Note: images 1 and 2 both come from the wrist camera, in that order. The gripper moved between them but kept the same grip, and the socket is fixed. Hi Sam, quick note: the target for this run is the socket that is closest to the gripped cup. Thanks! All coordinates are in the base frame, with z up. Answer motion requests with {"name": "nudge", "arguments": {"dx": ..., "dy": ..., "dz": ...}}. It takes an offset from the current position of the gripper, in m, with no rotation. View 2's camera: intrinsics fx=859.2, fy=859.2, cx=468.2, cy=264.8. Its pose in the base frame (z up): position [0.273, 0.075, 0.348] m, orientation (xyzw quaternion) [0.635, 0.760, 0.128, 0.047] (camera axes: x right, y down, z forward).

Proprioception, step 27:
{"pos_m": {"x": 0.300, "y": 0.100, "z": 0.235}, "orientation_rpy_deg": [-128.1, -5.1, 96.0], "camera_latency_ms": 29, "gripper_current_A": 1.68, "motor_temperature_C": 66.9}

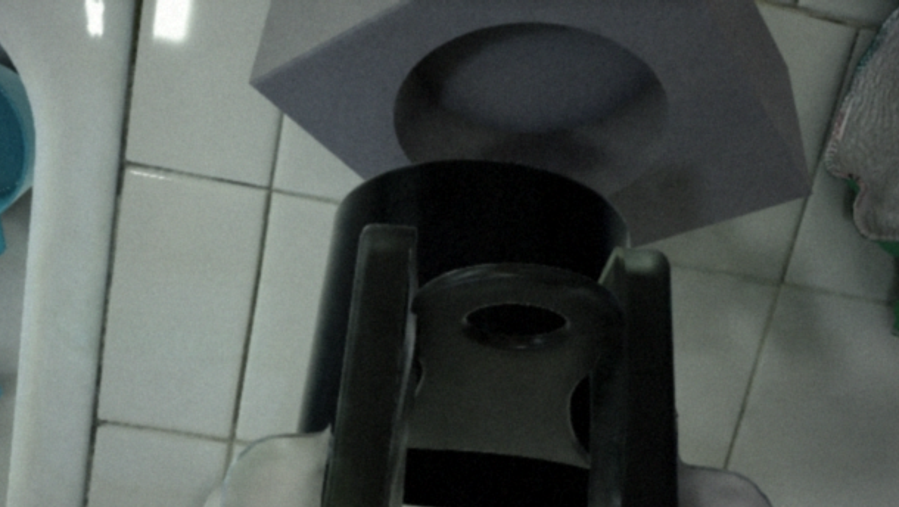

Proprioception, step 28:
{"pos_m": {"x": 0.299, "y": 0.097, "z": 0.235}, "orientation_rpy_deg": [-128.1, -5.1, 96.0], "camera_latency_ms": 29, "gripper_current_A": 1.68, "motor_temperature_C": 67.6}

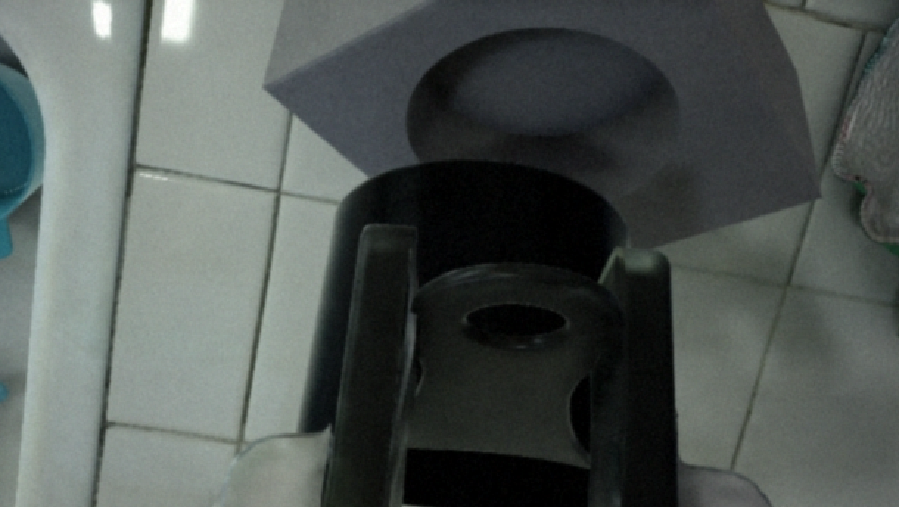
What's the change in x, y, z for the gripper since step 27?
{"x": -0.001, "y": -0.003, "z": 0.000}
